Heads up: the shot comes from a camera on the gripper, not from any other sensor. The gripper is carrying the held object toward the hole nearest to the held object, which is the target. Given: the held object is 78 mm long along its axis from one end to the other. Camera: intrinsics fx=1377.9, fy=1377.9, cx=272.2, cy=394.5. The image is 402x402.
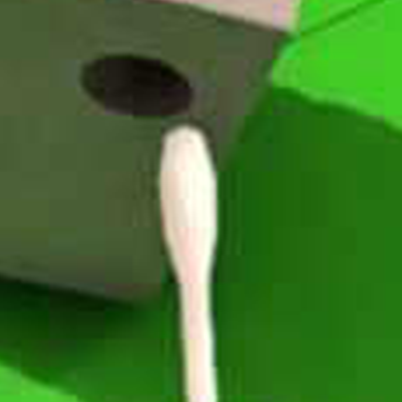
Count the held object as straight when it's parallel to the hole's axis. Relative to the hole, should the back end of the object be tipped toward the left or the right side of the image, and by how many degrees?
Toward the left side, 11 degrees
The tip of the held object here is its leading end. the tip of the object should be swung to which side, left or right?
right
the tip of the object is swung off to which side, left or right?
left
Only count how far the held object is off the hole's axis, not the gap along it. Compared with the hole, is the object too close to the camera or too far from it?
Too far
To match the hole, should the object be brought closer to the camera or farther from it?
Closer
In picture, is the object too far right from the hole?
Yes
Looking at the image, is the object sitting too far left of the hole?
No
